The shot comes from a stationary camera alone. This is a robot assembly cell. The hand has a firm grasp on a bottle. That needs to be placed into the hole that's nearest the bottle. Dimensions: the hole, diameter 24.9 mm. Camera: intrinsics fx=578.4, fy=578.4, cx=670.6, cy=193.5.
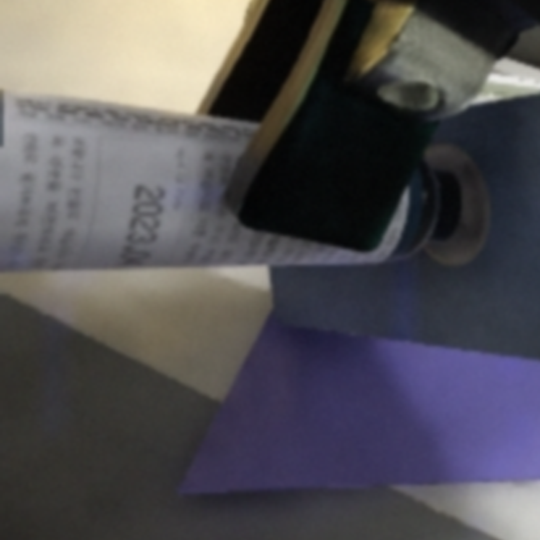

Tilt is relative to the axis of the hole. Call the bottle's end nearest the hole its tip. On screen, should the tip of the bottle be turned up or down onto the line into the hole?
up

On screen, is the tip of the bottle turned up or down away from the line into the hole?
down

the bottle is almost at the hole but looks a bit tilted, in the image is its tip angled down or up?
its tip is angled down.

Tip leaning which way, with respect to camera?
Toward the camera.

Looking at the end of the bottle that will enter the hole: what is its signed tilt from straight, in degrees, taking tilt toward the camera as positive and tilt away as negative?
6°

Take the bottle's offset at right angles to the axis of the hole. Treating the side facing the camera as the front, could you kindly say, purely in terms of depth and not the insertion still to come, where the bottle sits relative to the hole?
In front of it

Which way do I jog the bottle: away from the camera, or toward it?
away
